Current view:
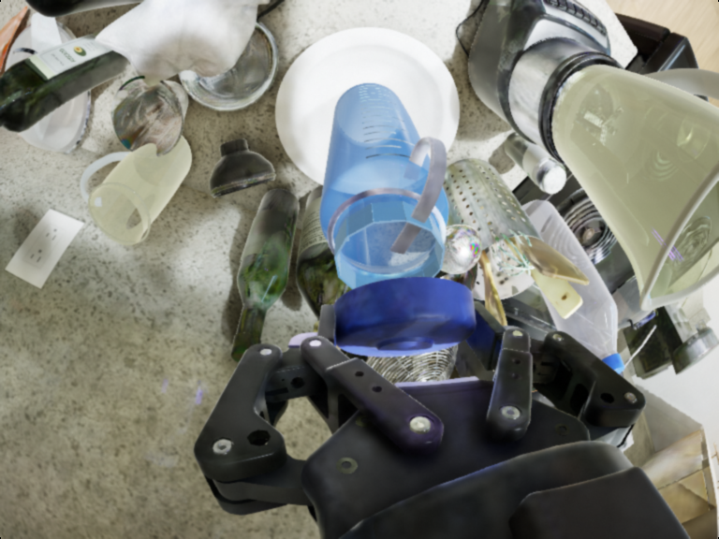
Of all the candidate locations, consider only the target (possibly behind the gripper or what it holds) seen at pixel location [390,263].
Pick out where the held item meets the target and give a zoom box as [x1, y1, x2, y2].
[270, 180, 480, 390]
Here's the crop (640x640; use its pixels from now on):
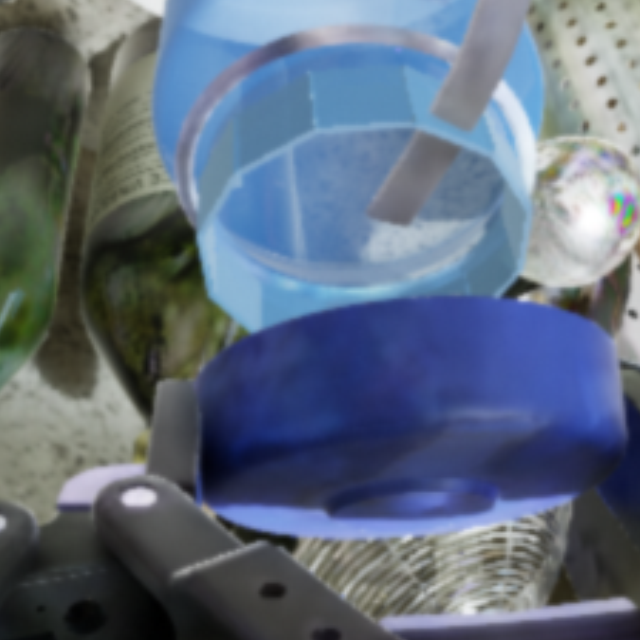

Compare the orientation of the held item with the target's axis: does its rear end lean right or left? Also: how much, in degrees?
3° left

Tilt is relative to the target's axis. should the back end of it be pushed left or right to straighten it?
right

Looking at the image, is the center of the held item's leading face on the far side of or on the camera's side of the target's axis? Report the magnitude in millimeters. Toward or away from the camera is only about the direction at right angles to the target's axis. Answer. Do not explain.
1.0 mm to the camera's side

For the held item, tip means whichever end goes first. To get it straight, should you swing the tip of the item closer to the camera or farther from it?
farther

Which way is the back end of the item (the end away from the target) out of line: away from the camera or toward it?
Away from the camera
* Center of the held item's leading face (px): (407, 383)
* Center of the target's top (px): (366, 254)
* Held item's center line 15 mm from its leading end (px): (414, 466)
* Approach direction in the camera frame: [-0.03, -0.74, 0.68]
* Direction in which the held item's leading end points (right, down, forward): [-0.02, -0.88, 0.47]
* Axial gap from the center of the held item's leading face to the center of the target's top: 32.5 mm
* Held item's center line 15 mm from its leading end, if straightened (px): (418, 457)
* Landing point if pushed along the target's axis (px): (386, 247)
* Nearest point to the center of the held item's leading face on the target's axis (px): (384, 389)
